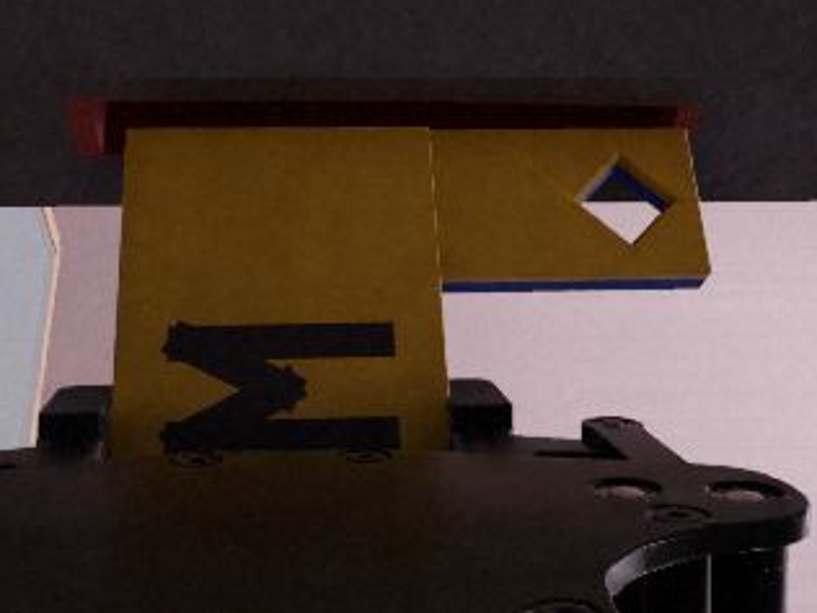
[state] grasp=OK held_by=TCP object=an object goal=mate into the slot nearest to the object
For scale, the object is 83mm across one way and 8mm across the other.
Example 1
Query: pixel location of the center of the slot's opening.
[387, 127]
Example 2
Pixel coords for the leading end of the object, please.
[410, 139]
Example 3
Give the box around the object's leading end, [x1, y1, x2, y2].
[128, 125, 682, 154]
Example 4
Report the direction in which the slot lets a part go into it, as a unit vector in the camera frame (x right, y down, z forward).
[-0.04, -0.81, 0.59]
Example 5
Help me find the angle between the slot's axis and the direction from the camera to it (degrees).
50.8 degrees
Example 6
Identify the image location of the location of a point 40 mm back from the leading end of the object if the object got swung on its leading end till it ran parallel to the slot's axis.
[425, 377]
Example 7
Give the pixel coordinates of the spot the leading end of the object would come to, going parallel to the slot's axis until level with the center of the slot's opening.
[409, 124]
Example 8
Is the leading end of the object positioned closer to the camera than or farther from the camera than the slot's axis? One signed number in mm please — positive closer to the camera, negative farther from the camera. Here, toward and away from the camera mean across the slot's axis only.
0.4
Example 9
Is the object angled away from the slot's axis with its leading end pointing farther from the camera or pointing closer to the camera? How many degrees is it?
closer, 8.5 degrees
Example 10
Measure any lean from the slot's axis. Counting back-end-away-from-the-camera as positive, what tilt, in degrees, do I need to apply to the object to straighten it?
-8.5 degrees
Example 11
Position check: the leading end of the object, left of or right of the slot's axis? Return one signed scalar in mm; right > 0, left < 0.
3.2
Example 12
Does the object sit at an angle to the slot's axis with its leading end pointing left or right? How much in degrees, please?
left, 0.2 degrees
